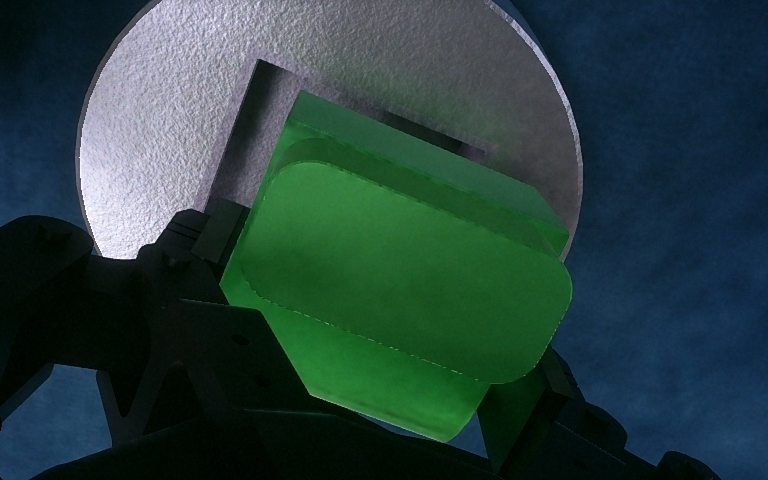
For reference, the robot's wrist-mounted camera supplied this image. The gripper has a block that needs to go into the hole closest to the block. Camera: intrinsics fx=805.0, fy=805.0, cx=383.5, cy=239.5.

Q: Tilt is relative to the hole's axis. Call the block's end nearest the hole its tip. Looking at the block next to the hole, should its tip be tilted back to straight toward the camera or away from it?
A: Its tip should be tilted back toward the camera.
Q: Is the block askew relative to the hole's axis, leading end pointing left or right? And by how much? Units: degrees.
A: Left, 0.9°
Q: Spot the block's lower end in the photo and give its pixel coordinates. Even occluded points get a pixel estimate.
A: (370,251)
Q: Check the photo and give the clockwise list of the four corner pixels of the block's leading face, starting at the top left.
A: (300,88), (536,187), (432,394), (211,312)
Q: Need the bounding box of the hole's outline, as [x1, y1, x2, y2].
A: [185, 57, 485, 327]
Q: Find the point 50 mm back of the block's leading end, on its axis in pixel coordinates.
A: (374,339)
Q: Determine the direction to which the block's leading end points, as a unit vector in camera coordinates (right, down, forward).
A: [-0.03, -0.33, 0.95]
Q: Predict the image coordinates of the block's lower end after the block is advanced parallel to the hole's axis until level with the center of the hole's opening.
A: (372,208)
